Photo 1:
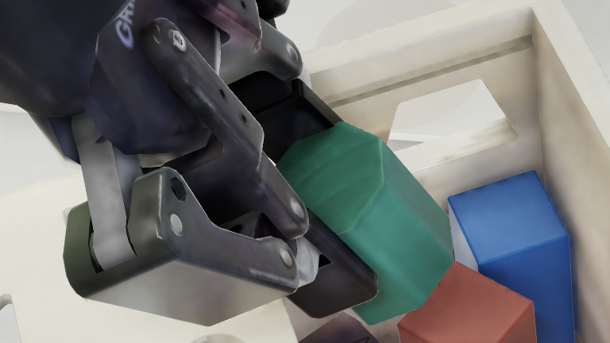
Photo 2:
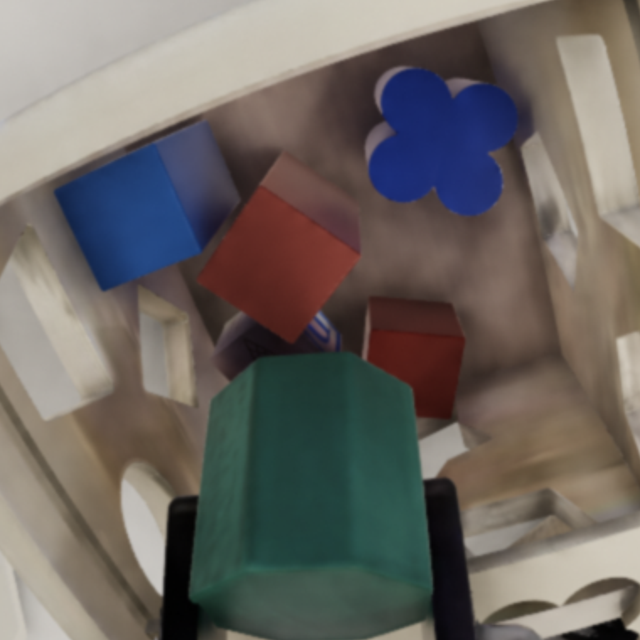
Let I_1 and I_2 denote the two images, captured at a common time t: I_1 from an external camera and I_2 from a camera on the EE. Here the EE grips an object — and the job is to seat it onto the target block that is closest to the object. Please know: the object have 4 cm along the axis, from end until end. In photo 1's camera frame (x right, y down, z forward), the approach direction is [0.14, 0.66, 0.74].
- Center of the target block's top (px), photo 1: (465, 312)
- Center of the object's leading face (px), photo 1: (391, 261)
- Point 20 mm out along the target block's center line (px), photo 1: (459, 270)
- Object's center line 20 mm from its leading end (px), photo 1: (356, 223)
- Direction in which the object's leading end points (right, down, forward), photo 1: [0.51, 0.55, 0.66]
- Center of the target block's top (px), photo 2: (276, 268)
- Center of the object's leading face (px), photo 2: (313, 417)
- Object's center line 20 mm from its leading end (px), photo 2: (313, 508)
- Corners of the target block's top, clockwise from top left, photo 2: (258, 183), (363, 255), (292, 346), (192, 282)
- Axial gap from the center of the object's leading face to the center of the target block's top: 39.1 mm
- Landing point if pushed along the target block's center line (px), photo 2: (322, 334)

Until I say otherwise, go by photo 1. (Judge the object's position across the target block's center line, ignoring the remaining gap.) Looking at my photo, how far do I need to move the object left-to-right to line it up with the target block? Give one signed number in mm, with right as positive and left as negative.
+18.6 mm

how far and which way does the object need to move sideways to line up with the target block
18.6 mm right

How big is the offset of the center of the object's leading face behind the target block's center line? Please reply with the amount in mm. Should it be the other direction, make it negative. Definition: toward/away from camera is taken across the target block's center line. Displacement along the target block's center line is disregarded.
-8.6

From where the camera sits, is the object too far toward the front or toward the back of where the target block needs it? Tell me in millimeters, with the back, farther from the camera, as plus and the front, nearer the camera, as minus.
-8.6 mm

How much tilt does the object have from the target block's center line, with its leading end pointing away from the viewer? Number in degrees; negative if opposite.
0

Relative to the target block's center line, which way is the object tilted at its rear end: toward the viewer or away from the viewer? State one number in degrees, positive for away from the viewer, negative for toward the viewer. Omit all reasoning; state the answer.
0

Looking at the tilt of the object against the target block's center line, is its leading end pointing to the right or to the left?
Right
